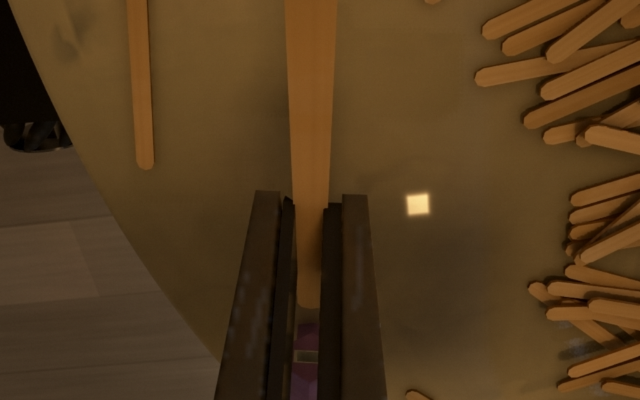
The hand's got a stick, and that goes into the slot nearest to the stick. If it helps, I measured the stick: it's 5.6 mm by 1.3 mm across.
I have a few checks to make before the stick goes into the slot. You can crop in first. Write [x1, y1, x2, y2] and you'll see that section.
[220, 210, 410, 400]
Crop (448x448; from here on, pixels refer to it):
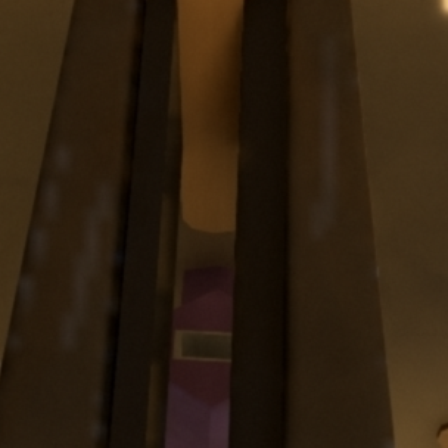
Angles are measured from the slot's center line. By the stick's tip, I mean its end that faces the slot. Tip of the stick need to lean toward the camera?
Yes
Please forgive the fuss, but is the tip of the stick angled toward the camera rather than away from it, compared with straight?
No
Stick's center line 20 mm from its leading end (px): (213, 125)
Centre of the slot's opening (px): (214, 346)
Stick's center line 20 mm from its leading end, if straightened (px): (218, 108)
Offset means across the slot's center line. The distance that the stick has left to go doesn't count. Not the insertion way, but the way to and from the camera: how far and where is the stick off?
3.0 mm too far from the camera
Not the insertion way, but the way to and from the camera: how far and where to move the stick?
3.0 mm closer to the camera
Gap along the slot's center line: 20.0 mm
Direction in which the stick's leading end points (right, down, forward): [-0.01, 0.56, 0.83]
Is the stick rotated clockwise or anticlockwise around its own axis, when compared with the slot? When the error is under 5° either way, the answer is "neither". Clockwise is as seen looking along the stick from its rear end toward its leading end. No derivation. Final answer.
neither
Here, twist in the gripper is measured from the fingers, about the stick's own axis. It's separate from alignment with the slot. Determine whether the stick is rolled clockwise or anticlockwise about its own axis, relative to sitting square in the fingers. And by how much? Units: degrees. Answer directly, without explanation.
1.2° clockwise
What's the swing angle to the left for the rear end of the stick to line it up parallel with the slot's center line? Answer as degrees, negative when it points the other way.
-0.9
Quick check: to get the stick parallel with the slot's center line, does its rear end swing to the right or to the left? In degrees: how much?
0.9° right
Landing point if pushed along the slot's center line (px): (209, 319)
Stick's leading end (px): (213, 226)
